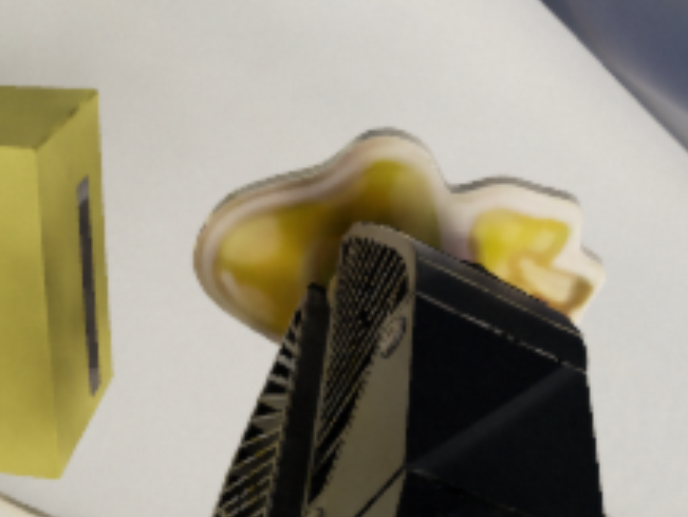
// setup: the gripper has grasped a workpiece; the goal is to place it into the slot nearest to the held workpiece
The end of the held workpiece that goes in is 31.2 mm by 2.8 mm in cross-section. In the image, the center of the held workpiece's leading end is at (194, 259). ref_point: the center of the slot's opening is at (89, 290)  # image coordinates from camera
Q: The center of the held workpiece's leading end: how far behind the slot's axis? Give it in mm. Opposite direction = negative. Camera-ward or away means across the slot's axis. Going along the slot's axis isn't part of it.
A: -9
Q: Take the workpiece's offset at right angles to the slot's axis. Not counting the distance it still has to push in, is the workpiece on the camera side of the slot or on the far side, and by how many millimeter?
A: On the camera side, 9 mm.
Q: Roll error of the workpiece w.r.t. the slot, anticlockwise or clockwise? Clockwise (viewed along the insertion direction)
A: Anticlockwise
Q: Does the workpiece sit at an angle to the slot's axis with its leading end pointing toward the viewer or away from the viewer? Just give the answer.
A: Away
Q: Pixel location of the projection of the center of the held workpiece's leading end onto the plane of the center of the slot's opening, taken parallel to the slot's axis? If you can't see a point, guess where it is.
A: (77, 252)
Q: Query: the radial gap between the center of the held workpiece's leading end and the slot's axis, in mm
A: 11 mm
